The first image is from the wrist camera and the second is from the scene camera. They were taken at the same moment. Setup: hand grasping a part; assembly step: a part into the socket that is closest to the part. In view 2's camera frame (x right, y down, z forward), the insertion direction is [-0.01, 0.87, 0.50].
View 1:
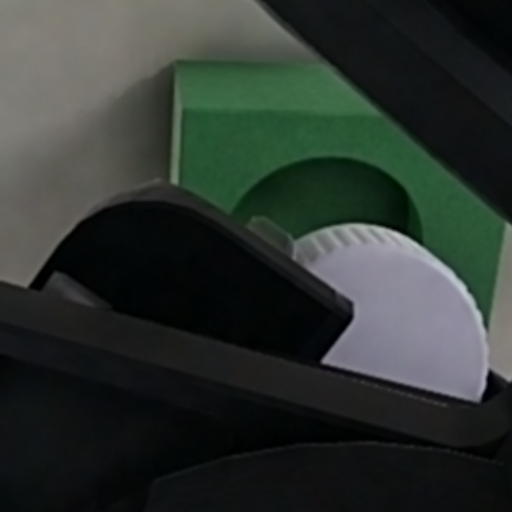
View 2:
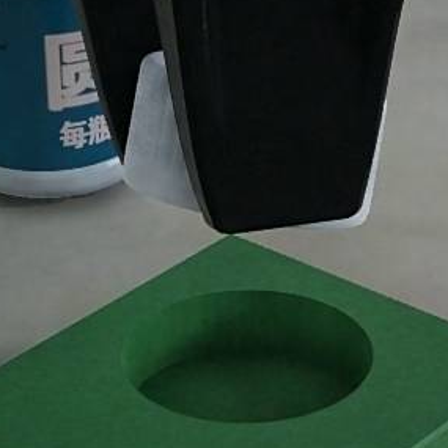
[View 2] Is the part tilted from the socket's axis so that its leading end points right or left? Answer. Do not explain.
Left
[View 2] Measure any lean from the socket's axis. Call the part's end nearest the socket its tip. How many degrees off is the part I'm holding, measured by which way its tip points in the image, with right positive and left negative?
-10°
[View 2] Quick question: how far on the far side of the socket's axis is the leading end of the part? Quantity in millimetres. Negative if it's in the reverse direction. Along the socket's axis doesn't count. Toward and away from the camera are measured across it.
-0.4
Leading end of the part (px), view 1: x=351, y=334
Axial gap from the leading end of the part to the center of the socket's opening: 26.7 mm
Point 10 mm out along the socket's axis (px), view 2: x=246, y=296
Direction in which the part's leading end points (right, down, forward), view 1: [-0.14, -0.03, 0.99]
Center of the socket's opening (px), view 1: x=322, y=250
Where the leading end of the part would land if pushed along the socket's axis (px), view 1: x=323, y=252
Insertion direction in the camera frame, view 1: [-0.17, -0.37, 0.92]
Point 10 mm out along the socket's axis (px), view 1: x=332, y=278
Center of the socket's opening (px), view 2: x=247, y=353
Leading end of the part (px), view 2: x=244, y=197
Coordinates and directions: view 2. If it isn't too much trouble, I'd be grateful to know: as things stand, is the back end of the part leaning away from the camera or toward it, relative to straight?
Away
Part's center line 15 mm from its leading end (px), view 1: x=367, y=359
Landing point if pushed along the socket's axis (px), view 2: x=247, y=355
